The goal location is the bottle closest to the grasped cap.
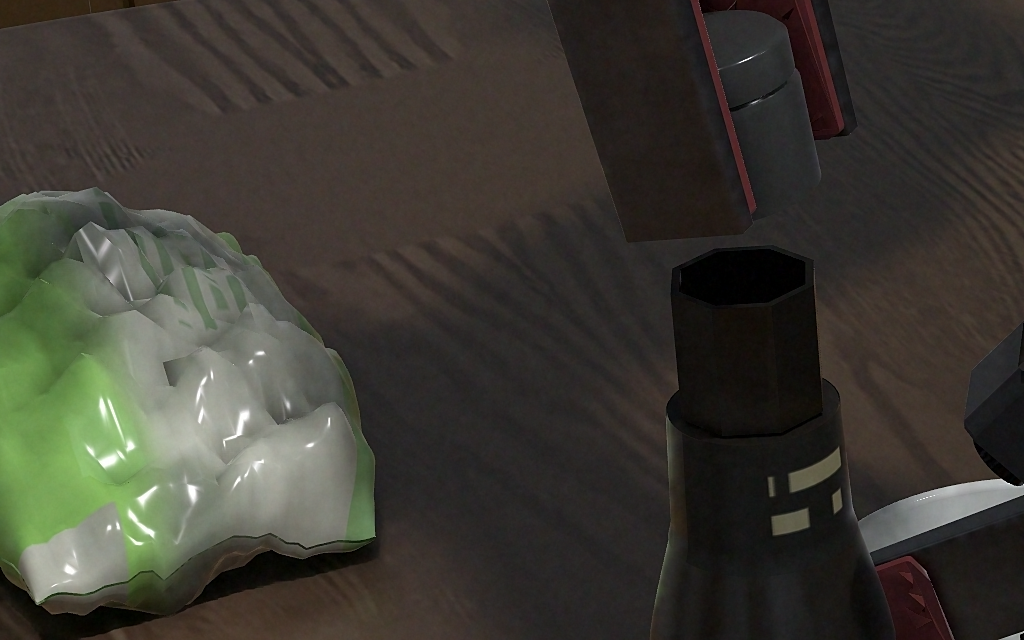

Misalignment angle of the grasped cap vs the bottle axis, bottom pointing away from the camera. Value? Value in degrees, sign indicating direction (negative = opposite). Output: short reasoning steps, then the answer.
If it were straight, the grasped cap would be seen about 66° from end-on
It's seen about 70° from end-on
Its top leans 70 - 66 = 4° further from the camera, so its bottom points nearer to the camera
So: -4

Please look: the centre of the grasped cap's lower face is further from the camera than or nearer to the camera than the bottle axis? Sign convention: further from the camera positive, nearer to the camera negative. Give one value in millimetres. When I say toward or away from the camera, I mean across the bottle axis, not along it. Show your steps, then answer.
Bottom at x=728, y=192, bottle at x=742, y=276
Gap along the axis ≈ 18.2 mm
Pushed straight on, it lands at x=736, y=292
Its miss has a component of 15.1 px nearer to the camera
Scale that way ≈ 2.53 px/mm
Offset = 15.1 / 2.53 = 6.0 mm
So: -6.0

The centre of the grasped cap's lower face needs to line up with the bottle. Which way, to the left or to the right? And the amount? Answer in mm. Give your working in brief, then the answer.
Bottom at x=728, y=192, bottle at x=742, y=276
Gap along the axis ≈ 18.2 mm
Pushed straight on, it lands at x=736, y=292
Its miss has a component of 6.5 px to the left
Scale that way ≈ 5.98 px/mm
Offset = 6.5 / 5.98 = 1.1 mm
So: 1.1 mm right

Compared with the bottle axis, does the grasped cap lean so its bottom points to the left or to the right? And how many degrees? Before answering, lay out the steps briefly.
Bottom at x=728, y=192
10 mm back along its center line: x=716, y=137
If it were straight, that would be at x=723, y=137
The difference has a component of 7.7 px to the left
At about 6.1 px/mm, that's 7.7 / 6.1 = 1.3 mm
Its top leans asin(1.3 / 10) = 7° that way, so its bottom points to the right
So: 7° right

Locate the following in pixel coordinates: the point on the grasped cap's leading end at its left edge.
x=636, y=211

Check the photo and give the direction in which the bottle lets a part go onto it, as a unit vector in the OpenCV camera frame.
[0.10, 0.90, 0.43]

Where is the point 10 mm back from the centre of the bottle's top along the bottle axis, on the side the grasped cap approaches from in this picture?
x=737, y=222

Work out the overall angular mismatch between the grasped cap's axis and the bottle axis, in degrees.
8
